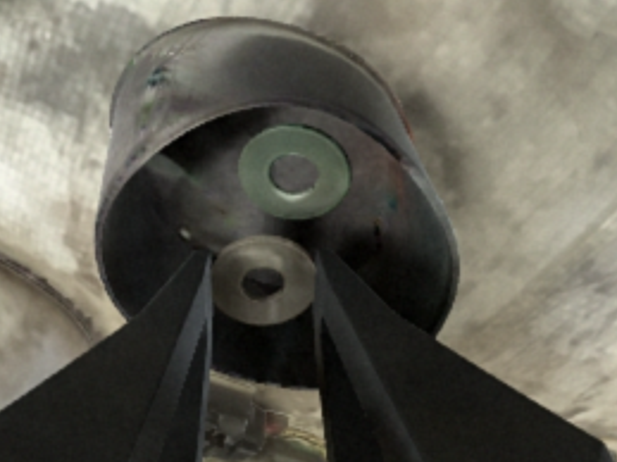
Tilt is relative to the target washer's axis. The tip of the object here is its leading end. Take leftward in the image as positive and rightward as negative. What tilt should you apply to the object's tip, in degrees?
-8°

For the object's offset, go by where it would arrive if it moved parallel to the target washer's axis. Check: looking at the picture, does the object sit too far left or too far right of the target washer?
Too far left

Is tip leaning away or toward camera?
away

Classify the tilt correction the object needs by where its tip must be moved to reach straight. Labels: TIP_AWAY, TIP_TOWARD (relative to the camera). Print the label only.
TIP_TOWARD

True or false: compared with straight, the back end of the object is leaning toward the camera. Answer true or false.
true

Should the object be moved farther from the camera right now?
No

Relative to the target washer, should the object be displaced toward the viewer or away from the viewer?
Toward the viewer

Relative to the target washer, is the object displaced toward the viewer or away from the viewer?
Away from the viewer
